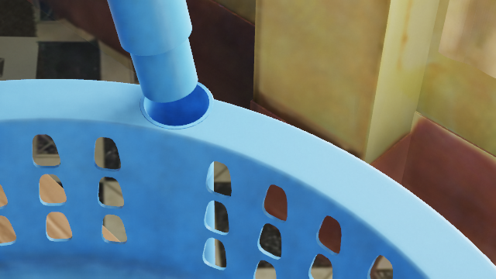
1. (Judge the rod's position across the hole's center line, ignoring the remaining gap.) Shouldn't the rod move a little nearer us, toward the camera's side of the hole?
Yes
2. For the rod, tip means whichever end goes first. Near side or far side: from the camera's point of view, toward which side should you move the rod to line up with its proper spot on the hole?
Near side
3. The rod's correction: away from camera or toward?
Toward the camera.
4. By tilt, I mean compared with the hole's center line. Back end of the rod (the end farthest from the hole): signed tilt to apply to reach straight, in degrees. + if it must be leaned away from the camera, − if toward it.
-10°
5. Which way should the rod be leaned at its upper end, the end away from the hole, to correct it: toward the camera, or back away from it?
Toward the camera
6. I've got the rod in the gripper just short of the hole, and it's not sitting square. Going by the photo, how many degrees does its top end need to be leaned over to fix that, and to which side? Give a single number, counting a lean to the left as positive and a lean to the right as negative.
-10°
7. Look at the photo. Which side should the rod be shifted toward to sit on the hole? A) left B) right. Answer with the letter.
B
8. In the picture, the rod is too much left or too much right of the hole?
Too much left
